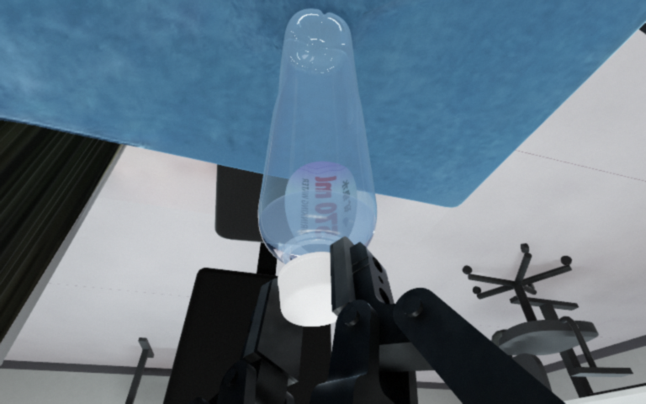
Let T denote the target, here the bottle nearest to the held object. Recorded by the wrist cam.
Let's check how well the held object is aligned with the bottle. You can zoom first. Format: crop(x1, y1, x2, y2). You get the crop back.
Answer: crop(250, 190, 390, 330)
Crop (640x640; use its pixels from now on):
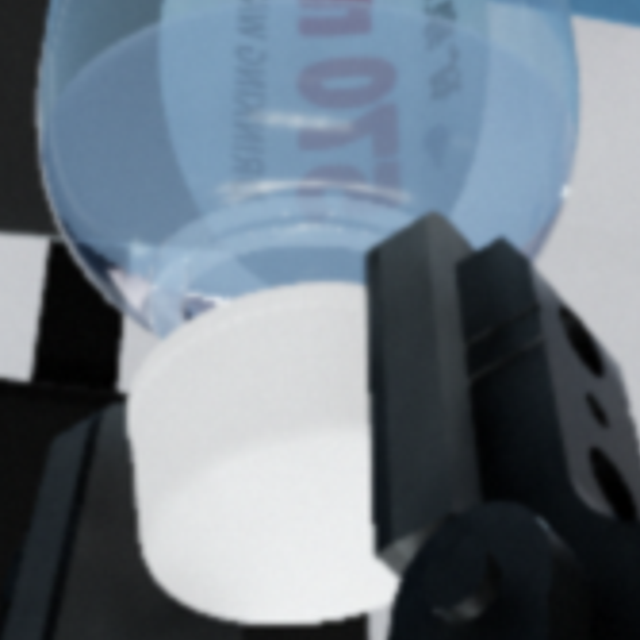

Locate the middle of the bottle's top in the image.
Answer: (306, 315)

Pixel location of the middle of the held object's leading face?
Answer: (297, 394)

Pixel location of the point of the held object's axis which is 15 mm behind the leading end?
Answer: (321, 537)

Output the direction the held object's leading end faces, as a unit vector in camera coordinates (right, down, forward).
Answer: [-0.16, -0.65, 0.75]

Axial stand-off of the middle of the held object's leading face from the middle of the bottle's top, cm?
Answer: 0.93 cm

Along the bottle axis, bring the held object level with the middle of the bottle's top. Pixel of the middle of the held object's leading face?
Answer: (298, 307)

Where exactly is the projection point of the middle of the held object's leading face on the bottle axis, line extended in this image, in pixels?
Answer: (306, 403)

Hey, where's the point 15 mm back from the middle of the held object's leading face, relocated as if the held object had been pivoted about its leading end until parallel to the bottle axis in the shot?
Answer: (296, 553)

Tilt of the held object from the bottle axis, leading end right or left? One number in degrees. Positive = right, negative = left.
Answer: -8

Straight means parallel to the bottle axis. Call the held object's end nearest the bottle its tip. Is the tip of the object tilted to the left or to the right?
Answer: The tip is tilted to the left.

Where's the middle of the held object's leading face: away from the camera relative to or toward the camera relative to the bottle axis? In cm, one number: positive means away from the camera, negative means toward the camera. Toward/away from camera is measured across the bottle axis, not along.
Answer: -0.17

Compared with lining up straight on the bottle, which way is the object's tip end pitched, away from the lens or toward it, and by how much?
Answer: Away from the lens, 10°

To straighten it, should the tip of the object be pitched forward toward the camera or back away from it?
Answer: The tip should be pitched forward toward the camera.

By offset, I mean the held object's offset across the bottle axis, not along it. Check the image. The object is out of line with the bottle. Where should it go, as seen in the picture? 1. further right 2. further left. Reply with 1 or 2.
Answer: 1

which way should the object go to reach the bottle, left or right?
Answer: right
